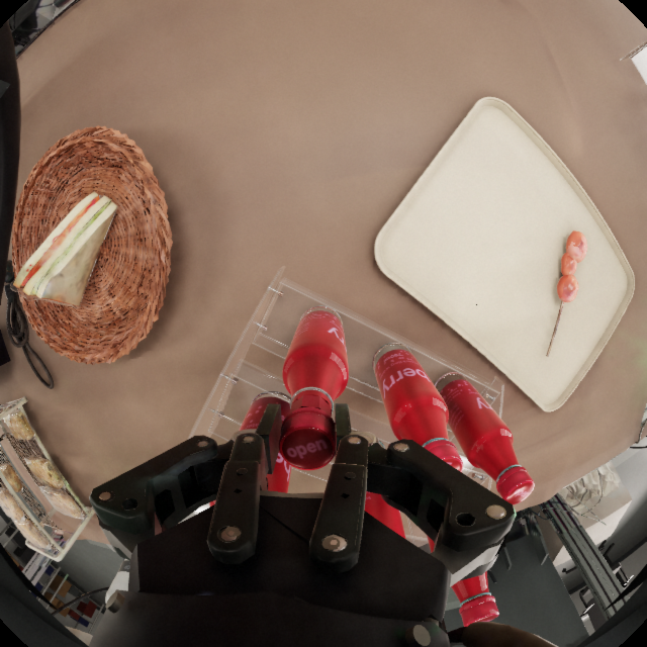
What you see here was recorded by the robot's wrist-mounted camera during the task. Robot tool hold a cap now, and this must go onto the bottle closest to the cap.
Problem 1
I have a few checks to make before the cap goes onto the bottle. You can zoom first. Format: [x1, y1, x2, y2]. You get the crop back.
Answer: [270, 370, 380, 480]
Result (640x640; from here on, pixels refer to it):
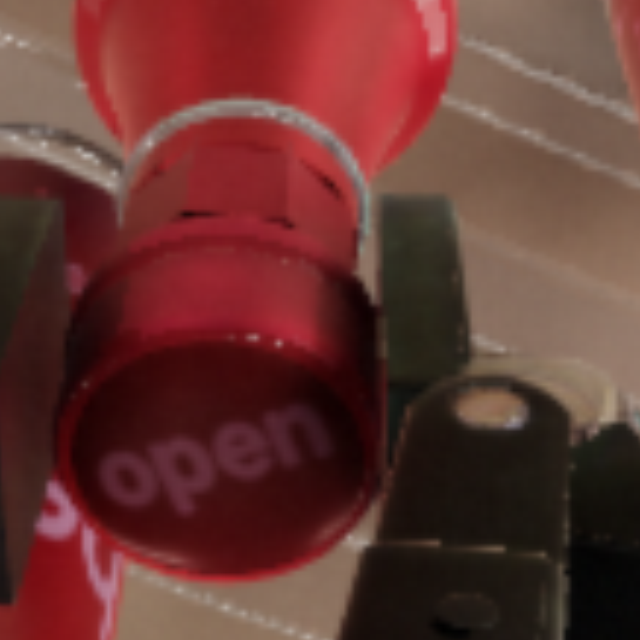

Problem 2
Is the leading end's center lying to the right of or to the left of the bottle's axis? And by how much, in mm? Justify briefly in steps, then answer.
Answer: Leading end at [226, 355], bottle at [229, 314]
Gap along the axis ≈ 5.7 mm
Pushed straight on, it lands at [230, 320]
Its miss has a component of 1.7 px right
Scale that way ≈ 10.67 px/mm
Offset = 1.7 / 10.67 = 0.2 mm
Answer: right, 0.2 mm

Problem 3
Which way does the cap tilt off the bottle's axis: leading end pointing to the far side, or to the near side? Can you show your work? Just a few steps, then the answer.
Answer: Leading end at [226, 355]
10 mm back along its center line: [221, 415]
If it were straight, that would be at [219, 422]
The difference has a component of 7.0 px to the near side
At about 8.86 px/mm, that's 7.0 / 8.86 = 0.8 mm
Its rear end leans asin(0.8 / 10) = 5° that way, so its leading end points to the far side
Answer: far side

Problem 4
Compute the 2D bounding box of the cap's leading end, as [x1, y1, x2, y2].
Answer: [67, 215, 386, 482]

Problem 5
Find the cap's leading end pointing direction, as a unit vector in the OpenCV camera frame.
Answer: [0.00, -0.20, 0.98]
